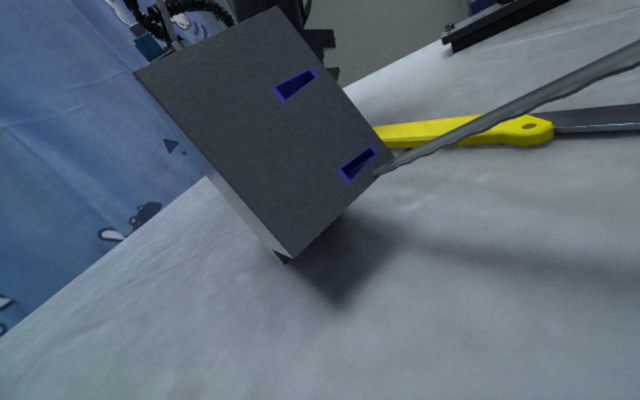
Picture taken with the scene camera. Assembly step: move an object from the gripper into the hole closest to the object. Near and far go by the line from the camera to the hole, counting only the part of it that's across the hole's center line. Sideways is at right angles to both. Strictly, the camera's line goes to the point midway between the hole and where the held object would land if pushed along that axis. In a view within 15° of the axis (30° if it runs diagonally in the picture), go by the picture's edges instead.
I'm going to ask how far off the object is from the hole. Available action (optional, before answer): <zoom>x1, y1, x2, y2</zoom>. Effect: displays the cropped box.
<zoom>340, 90, 500, 250</zoom>
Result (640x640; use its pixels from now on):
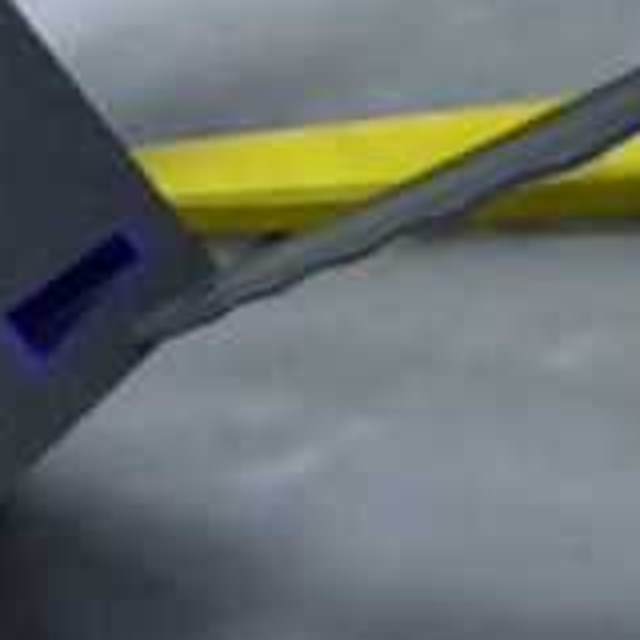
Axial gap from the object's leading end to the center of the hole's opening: 1 mm
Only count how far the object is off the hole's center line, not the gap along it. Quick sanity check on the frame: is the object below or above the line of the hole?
Below
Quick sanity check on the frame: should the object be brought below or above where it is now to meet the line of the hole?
Above
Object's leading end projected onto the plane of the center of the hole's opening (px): [137, 329]
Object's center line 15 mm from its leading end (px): [278, 264]
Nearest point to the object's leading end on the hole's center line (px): [84, 291]
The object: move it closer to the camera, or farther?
Closer
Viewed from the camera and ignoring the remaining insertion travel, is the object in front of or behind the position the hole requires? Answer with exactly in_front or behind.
behind
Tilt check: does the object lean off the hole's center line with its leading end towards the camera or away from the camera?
Towards
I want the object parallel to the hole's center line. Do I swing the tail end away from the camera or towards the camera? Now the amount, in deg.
12° towards
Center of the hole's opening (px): [81, 293]
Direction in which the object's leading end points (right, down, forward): [-0.48, 0.21, 0.85]
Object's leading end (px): [140, 327]
